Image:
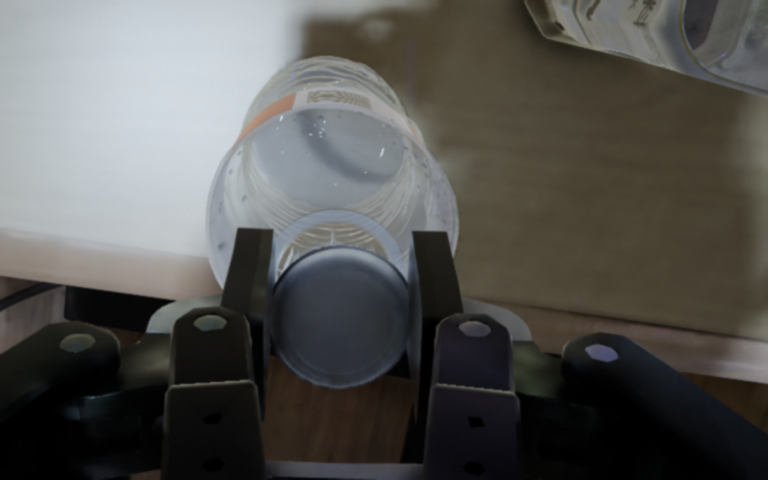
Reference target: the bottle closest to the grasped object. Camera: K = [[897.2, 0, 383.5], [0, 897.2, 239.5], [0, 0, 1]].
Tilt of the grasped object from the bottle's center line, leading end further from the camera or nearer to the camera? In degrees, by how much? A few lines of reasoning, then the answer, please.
If it were straight, the grasped object would be seen about 22° from end-on
It's seen about 5° from end-on
Its rear end leans 22 - 5 = 17° nearer to the camera, so its leading end points further from the camera
So: 17° further
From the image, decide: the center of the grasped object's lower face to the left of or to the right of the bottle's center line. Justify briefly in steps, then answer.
Leading end at [341, 314], bottle at [333, 294]
Gap along the axis ≈ 11.8 mm
Pushed straight on, it lands at [340, 294]
Its miss has a component of 7.1 px to the right
Scale that way ≈ 4.69 px/mm
Offset = 7.1 / 4.69 = 1.5 mm
So: Right
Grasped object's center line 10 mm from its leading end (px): [342, 319]
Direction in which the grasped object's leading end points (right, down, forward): [-0.06, 0.01, 1.00]
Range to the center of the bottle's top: 19.2 cm
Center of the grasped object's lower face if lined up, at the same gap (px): [333, 314]
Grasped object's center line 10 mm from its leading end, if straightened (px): [342, 334]
